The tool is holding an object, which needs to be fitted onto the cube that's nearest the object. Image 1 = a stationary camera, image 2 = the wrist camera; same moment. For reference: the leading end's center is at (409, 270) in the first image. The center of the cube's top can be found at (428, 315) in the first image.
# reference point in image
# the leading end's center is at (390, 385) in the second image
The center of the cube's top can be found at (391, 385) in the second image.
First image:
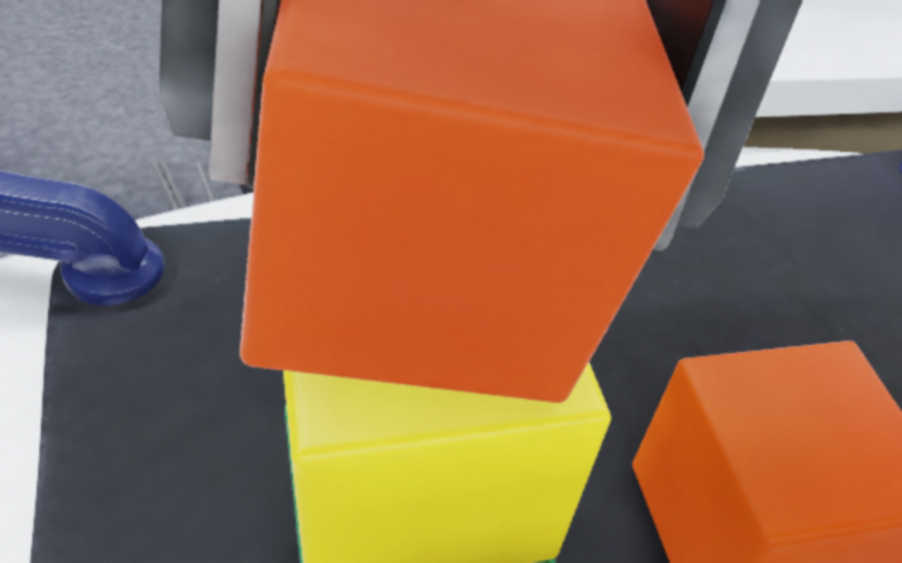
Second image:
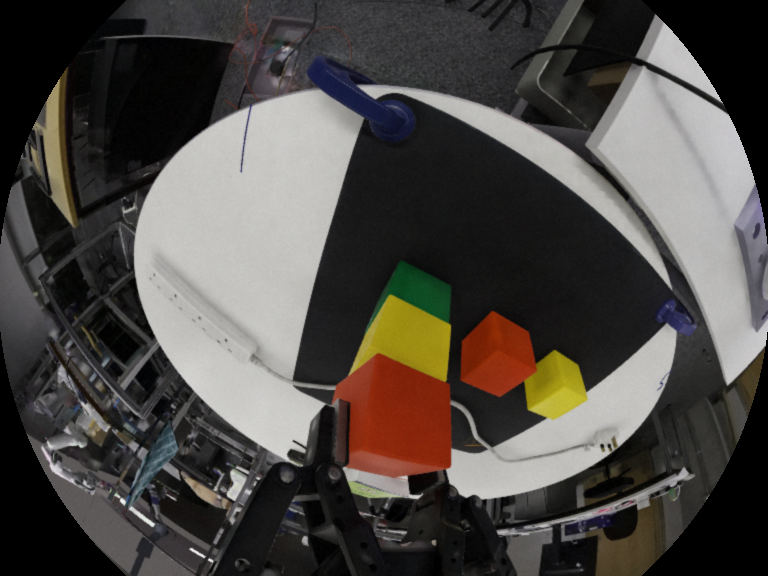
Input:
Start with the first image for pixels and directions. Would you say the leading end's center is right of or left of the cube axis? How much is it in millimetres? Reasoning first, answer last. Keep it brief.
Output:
Leading end at (409, 270), cube at (428, 315)
Gap along the axis ≈ 4.5 mm
Pushed straight on, it lands at (408, 289)
Its miss has a component of 22.4 px left
Scale that way ≈ 5.87 px/mm
Offset = 22.4 / 5.87 = 3.8 mm
=> left, 3.8 mm

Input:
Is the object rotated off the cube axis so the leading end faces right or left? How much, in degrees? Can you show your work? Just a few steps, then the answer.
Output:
Leading end at (409, 270)
30 mm back along its center line: (450, 127)
If it were straight, that would be at (419, 124)
The difference has a component of 31.2 px right
At about 6.99 px/mm, that's 31.2 / 6.99 = 4.5 mm
Its back end leans asin(4.5 / 30) = 9° that way, so its leading end points left
=> left, 9 degrees

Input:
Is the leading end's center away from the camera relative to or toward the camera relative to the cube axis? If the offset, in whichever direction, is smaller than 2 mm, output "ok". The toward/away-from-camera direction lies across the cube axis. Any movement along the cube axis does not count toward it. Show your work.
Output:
The first image: leading end at (409, 270), cube at (428, 315)
The second image: leading end at (390, 385), cube at (391, 385)
Let g be the gap along the axis, d the offset away from the first image's camera, and s the offset to the right in the first image
s ≈ -3.8 mm
In the first image it looks 7.1 mm out along the axis: 0.66 g + 0.75 d + 0.02 s = 7.1
In the second image it looks 0.2 mm out along the axis: 0.84 g - 0.46 d + 0.27 s = 0.2
Solving: g = 4.5 mm, d = 5.6 mm
=> away

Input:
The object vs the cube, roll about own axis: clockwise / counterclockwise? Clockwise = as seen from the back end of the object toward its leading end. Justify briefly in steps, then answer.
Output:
Across its leading end, its midline runs from (260, 249) to (549, 290)
Matched to the cube, that would run from (259, 269) to (544, 271)
So it's rolled about 11° clockwise
=> clockwise

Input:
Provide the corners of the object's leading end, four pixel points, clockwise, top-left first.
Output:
(278, 155), (535, 197), (566, 409), (237, 370)

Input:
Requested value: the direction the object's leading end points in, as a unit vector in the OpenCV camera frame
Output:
[-0.23, 0.68, 0.70]

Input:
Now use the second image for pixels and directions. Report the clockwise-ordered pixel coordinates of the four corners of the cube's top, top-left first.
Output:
(369, 347), (447, 382), (408, 412), (344, 385)

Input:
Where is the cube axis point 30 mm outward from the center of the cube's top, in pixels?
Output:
(380, 427)

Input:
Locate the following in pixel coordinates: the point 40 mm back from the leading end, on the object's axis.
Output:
(383, 450)

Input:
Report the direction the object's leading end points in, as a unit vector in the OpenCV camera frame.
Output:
[0.11, -0.65, 0.75]

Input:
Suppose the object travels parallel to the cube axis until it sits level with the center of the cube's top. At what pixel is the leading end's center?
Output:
(392, 379)

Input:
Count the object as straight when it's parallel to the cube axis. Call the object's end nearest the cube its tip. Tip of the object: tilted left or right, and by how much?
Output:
Left by 8°

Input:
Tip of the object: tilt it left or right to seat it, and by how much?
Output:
Right by 8°

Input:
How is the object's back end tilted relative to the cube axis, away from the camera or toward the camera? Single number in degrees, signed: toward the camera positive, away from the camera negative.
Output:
-4

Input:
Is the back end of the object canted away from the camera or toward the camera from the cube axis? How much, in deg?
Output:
away, 4 degrees
